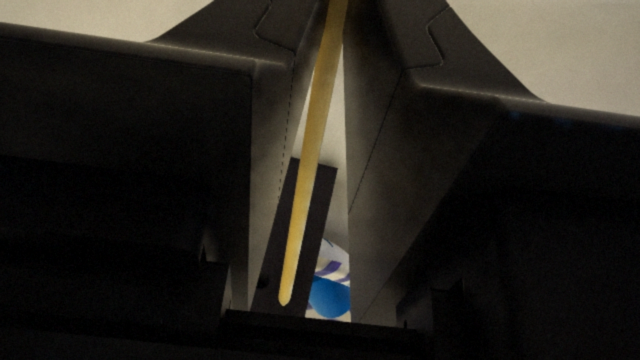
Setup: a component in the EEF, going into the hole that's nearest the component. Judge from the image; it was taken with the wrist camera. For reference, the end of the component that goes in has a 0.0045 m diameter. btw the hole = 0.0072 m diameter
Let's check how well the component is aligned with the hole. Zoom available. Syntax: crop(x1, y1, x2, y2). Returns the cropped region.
crop(220, 250, 330, 360)
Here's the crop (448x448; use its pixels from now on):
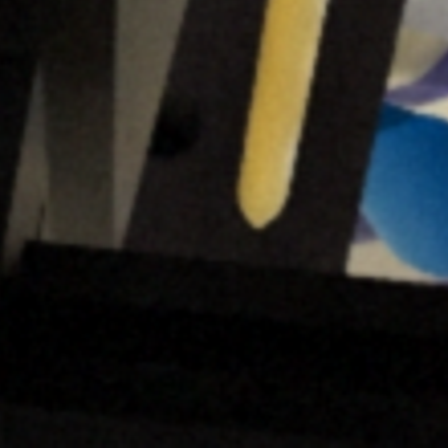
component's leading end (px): (257, 219)
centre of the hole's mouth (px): (164, 121)
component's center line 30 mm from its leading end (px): (288, 52)
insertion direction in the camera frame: [-0.13, 0.55, 0.83]
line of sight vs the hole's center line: 22 degrees
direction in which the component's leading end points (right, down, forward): [-0.14, 0.65, 0.75]
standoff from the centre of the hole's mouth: 1.1 mm
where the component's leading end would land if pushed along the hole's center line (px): (257, 223)
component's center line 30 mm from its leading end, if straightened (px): (282, 95)
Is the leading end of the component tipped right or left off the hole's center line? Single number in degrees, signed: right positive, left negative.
0
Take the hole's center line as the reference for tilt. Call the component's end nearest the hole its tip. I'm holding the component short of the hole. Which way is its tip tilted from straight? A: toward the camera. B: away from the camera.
A
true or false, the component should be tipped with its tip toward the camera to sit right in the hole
false
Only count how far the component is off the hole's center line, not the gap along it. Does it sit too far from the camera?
No.
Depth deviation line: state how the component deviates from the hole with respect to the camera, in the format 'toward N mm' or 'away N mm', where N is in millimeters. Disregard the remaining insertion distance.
toward 9.0 mm
